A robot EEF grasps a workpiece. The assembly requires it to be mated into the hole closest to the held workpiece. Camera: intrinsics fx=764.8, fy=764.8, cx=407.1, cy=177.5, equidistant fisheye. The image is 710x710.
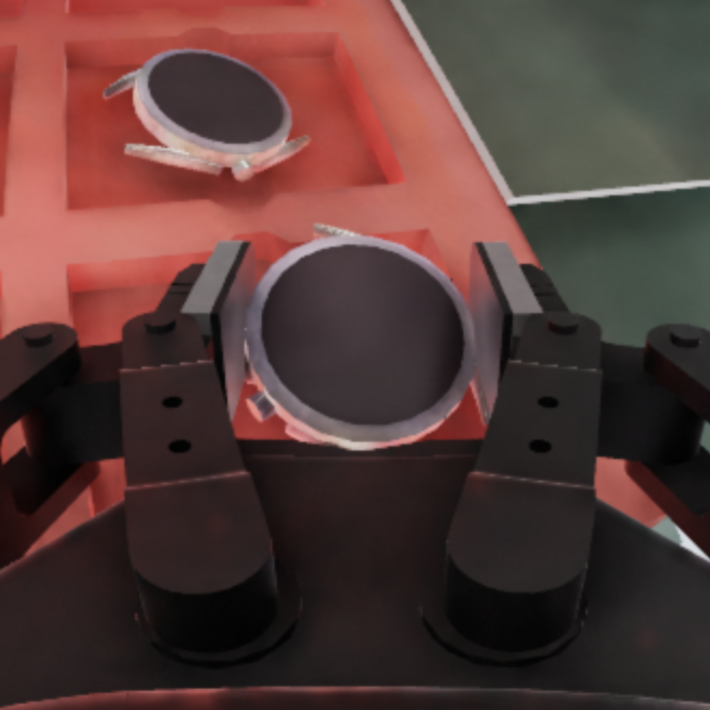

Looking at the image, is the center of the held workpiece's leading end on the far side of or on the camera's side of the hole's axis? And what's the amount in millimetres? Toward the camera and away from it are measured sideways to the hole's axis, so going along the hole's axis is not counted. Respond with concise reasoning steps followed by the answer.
Bottom at x=356, y=353, hole at x=290, y=375
Gap along the axis ≈ 9.5 mm
Pushed straight in, it lands at x=348, y=377
Its miss has a component of 12.8 px away from the camera
Scale that way ≈ 3.93 px/mm
Offset = 12.8 / 3.93 = 3.3 mm
So: Far side, 3.3 mm
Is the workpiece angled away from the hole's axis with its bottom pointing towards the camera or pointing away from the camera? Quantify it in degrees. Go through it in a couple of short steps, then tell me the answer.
If it were straight, the workpiece would be seen about 34° from end-on
It's seen about 28° from end-on
Its upper end leans 34 - 28 = 6° towards the camera, so its bottom points away from the camera
So: Away, 6 deg
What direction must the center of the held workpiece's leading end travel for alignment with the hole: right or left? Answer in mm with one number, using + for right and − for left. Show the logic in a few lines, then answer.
Bottom at x=356, y=353, hole at x=290, y=375
Gap along the axis ≈ 9.5 mm
Pushed straight in, it lands at x=348, y=377
Its miss has a component of 56.8 px right
Scale that way ≈ 4.69 px/mm
Offset = 56.8 / 4.69 = 12.1 mm
So: -12.1
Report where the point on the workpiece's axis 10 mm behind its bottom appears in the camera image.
x=364, y=330
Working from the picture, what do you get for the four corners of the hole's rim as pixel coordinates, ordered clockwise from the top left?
x=64, y=250, x=424, y=216, x=553, y=497, x=101, y=596
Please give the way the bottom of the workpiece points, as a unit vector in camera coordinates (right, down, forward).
[-0.22, 0.63, 0.74]
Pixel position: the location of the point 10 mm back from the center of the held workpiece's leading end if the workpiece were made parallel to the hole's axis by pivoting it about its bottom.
x=364, y=325
